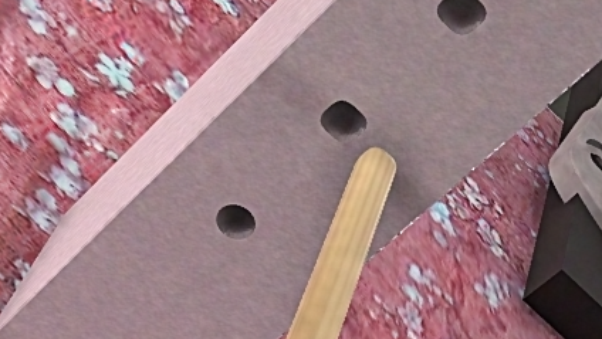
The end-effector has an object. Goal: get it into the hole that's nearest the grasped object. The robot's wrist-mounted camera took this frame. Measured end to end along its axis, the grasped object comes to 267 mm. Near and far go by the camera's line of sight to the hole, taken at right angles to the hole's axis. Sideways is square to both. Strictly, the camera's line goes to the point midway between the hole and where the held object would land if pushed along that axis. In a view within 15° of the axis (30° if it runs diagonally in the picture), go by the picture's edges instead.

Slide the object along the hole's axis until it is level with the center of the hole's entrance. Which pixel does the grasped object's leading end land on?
[382, 149]
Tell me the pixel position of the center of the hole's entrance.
[343, 121]
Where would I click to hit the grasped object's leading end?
[378, 160]
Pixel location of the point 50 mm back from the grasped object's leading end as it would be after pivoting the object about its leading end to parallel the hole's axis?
[321, 308]
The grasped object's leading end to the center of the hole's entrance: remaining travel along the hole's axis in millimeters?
4.0 mm
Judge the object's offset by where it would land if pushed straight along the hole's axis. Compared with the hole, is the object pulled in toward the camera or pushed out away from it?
Pushed out
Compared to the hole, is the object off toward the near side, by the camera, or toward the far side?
Toward the far side, 2.3 mm.
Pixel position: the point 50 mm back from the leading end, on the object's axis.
[324, 306]
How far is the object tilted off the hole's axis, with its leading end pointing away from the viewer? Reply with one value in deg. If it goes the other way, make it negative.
+1
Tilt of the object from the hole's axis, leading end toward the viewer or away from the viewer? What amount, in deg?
Away, 1°
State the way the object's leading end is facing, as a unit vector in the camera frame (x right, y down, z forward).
[0.16, -0.52, 0.84]
